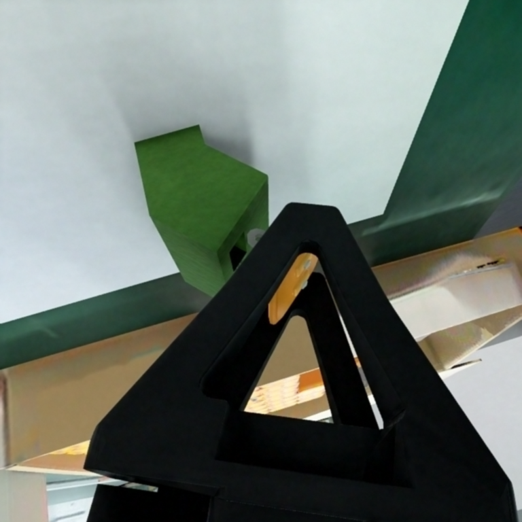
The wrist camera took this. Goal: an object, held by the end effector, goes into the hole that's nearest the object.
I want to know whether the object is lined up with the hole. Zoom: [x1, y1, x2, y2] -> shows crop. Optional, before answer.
[200, 160, 330, 290]
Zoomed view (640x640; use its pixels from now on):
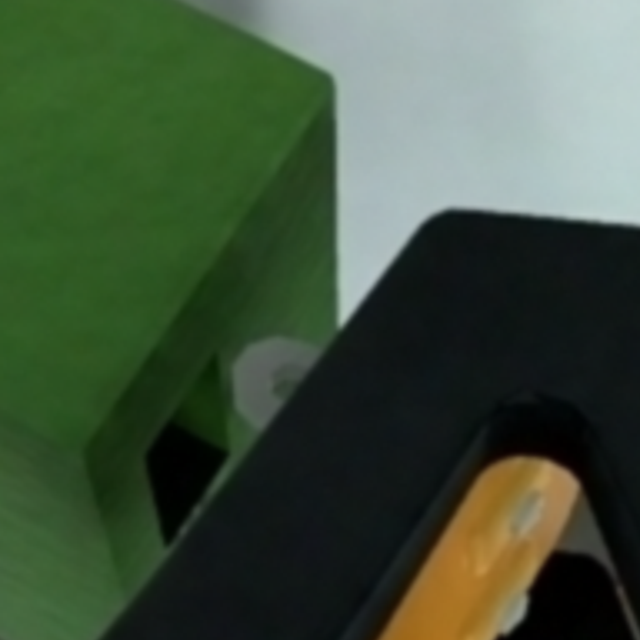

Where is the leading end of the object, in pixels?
[244, 418]

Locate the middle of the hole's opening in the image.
[190, 455]

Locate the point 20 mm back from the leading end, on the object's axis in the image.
[514, 561]

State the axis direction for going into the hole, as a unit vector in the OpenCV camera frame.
[-0.86, -0.47, 0.22]

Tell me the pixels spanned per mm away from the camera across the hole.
3.9

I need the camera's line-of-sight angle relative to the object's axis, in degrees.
70 degrees

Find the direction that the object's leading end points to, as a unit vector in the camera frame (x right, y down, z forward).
[-0.84, -0.45, 0.30]

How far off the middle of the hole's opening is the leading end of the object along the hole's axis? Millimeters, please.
5 mm

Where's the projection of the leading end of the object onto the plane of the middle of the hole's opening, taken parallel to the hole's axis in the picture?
[181, 384]

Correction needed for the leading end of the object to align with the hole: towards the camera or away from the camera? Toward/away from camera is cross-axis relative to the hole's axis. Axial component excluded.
away

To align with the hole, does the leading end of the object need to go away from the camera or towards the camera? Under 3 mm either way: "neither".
away

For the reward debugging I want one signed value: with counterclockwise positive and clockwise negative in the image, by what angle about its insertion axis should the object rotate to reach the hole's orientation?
8°

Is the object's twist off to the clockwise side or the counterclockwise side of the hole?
clockwise

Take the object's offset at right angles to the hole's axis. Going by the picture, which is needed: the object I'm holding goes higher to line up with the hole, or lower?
lower

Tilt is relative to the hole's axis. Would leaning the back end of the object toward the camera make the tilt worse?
Yes

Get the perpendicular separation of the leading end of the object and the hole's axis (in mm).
11 mm
